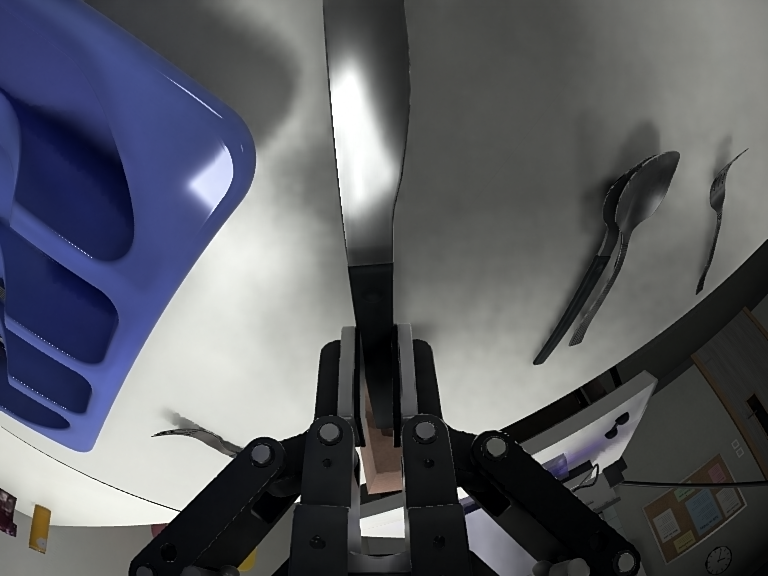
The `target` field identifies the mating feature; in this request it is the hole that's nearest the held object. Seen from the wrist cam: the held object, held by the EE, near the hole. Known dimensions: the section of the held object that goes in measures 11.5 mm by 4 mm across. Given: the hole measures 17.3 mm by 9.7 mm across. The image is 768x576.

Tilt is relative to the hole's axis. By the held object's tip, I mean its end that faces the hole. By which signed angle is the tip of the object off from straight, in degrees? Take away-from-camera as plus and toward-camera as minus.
+7°
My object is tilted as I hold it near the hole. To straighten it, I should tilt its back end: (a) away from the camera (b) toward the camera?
a
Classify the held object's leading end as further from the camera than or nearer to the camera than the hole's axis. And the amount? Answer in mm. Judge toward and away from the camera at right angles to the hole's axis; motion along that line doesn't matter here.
2.8 mm nearer
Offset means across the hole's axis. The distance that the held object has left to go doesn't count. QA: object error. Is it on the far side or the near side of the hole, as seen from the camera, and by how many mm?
Near side, 2.8 mm
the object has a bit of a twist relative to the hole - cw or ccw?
cw
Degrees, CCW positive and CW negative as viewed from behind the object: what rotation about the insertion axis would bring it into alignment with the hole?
6°
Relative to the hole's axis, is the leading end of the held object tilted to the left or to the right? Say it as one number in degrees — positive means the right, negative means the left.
9
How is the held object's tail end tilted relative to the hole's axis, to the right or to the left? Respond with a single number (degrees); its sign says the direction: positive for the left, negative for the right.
9
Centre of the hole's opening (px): (396, 428)
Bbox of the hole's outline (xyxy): [379, 419, 411, 436]
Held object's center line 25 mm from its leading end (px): (383, 406)
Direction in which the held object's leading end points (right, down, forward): [0.04, 0.73, 0.68]
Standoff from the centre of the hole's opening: 3.1 mm
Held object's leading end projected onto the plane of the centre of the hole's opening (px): (384, 429)
